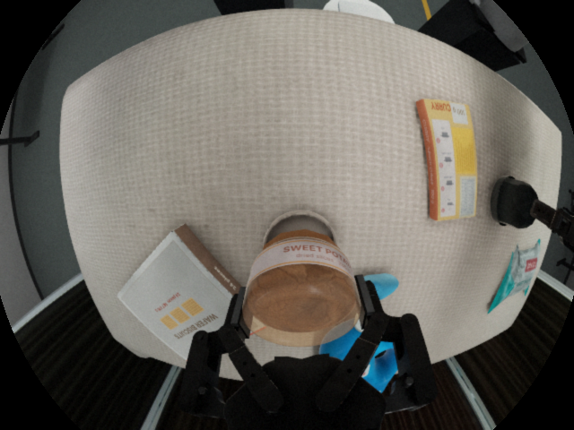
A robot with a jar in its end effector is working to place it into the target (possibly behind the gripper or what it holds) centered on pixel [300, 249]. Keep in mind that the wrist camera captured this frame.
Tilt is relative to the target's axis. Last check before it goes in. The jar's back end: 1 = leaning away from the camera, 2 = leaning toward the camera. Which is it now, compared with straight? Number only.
1
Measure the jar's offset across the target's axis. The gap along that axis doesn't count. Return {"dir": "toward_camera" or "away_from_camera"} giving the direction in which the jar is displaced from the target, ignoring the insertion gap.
{"dir": "toward_camera"}
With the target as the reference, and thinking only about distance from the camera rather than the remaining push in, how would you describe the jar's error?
Closer to the camera than the target
